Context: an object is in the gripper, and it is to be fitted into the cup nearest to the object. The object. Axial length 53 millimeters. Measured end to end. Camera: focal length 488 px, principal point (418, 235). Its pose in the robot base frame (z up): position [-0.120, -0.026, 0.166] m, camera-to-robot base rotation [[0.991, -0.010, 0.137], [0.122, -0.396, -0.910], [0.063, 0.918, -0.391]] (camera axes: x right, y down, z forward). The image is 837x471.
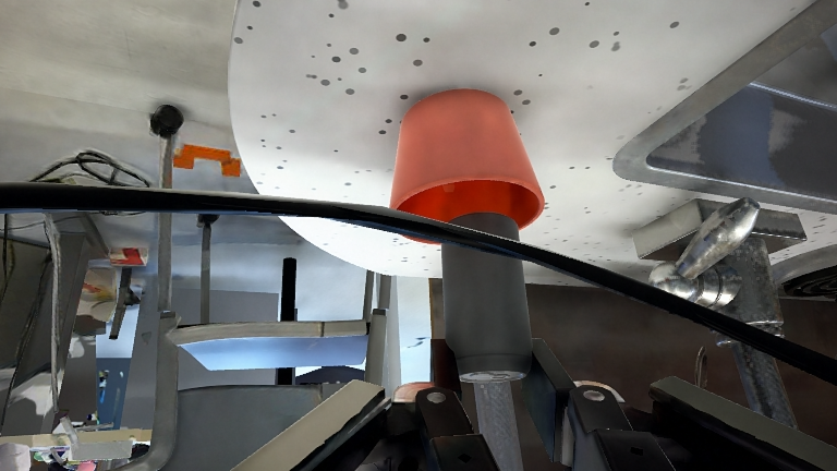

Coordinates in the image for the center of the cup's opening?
(465, 216)

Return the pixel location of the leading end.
(478, 226)

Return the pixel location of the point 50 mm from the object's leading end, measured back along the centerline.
(490, 366)

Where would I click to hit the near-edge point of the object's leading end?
(476, 208)

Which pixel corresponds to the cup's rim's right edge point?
(539, 207)

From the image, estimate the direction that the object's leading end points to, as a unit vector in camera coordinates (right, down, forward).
[-0.02, -0.90, 0.43]

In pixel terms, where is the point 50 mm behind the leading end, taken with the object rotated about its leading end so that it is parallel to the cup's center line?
(495, 367)

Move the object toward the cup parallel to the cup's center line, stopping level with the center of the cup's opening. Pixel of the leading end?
(477, 214)

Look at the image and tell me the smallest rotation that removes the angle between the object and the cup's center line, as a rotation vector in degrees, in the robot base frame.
[2, 3, 0]

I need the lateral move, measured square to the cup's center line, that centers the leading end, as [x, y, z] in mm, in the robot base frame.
[-3.8, -1.7, 0.0]

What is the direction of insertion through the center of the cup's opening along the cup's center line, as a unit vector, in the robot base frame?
[0.00, 0.00, -1.00]

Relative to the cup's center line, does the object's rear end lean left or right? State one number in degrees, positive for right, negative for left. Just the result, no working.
-2

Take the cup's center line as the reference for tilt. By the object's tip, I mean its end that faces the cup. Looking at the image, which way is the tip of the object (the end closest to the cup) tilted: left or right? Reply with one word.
right

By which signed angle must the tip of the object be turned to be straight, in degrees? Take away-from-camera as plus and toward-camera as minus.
-3°

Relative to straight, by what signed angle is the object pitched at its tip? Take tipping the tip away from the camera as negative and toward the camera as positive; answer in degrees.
-3°

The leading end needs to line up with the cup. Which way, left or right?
Left

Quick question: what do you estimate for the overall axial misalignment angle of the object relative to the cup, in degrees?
4 deg
